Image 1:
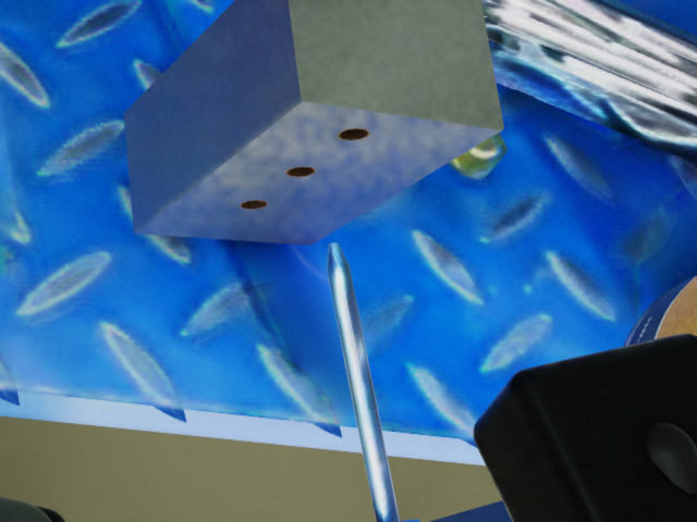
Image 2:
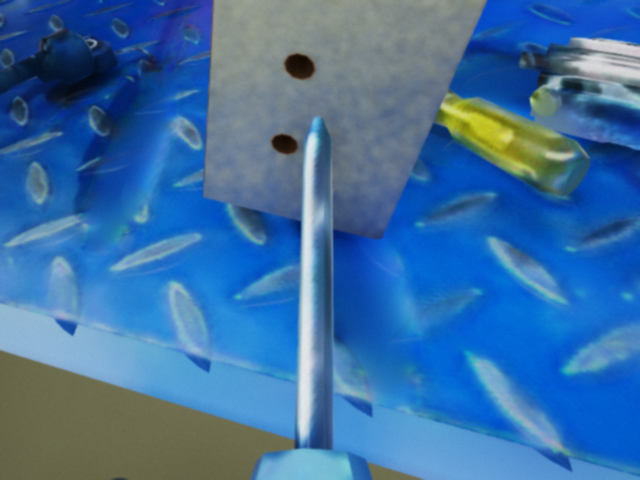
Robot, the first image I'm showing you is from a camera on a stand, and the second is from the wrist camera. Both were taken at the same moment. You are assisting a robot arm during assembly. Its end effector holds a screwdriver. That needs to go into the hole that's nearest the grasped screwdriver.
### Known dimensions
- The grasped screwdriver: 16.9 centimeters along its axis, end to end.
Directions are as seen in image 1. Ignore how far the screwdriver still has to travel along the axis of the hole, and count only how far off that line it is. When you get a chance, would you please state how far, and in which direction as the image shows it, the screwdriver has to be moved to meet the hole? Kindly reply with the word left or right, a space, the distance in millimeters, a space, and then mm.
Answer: left 5.8 mm
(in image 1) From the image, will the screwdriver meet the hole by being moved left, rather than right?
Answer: Yes
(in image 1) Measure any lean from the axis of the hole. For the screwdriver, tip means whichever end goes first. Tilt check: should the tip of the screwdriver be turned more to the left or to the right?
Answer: right
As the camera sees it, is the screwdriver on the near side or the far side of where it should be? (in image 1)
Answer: the far side
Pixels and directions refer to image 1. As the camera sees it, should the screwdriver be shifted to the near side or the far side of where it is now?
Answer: the near side
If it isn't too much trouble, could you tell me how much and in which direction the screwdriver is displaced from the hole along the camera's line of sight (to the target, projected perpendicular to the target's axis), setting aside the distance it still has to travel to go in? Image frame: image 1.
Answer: 4.7 mm away from the camera
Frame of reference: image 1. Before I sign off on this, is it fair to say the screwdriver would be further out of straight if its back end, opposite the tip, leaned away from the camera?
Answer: Yes
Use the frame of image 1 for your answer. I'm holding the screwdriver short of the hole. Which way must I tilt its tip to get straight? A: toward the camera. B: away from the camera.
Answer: B
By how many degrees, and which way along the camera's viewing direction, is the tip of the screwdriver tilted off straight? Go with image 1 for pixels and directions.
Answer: 11° toward the camera
